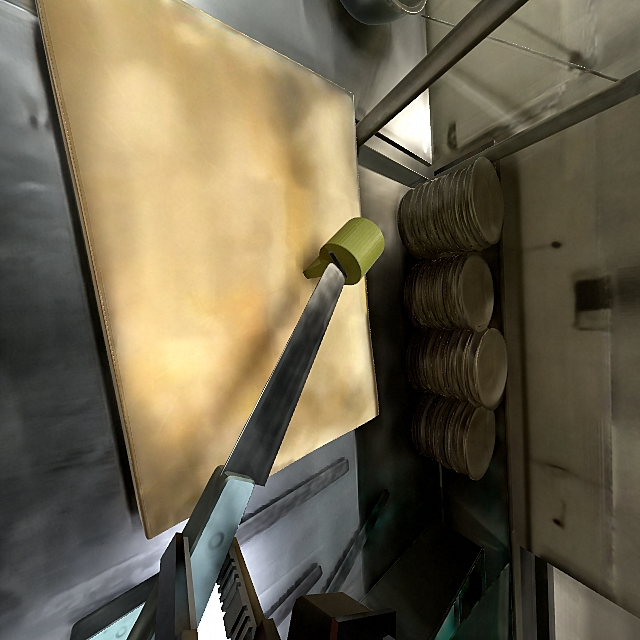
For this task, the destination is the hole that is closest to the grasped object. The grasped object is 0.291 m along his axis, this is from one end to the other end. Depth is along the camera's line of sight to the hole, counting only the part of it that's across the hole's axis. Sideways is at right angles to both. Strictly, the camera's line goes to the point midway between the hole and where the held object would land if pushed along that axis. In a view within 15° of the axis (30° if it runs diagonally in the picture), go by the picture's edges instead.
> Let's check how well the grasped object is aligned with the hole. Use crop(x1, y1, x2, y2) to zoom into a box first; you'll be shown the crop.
crop(240, 240, 400, 400)
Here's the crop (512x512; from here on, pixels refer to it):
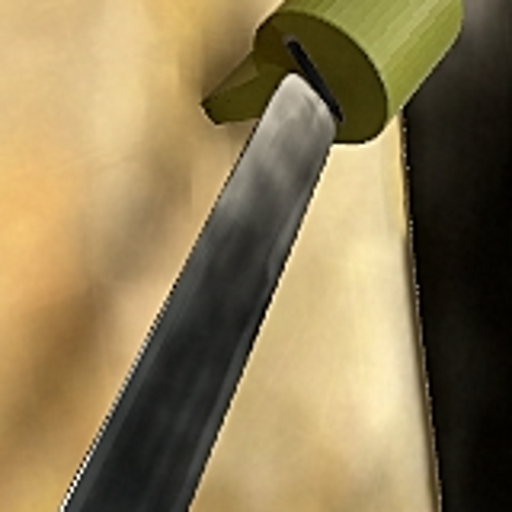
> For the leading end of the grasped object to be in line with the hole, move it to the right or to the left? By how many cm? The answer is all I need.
Left, 0.1 cm
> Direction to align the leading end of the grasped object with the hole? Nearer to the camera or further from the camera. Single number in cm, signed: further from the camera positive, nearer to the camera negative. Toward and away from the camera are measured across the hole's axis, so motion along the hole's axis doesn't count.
0.8
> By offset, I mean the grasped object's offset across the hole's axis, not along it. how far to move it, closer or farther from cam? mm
farther, 8 mm
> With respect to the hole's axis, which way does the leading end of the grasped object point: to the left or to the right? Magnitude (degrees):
Left, 14 degrees
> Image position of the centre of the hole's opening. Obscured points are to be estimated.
(317, 83)
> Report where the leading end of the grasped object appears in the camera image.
(314, 93)
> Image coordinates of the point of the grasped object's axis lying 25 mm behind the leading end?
(284, 162)
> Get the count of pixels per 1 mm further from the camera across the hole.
2.1
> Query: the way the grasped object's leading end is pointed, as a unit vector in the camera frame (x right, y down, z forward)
[0.36, -0.83, 0.43]
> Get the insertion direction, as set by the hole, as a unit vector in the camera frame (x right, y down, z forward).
[0.57, -0.70, 0.42]
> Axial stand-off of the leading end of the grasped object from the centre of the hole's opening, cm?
1.0 cm
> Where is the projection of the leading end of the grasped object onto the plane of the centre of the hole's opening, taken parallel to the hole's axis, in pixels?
(333, 72)
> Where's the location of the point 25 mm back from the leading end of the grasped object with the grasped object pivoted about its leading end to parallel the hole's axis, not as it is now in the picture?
(264, 150)
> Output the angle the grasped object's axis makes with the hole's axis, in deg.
14 degrees
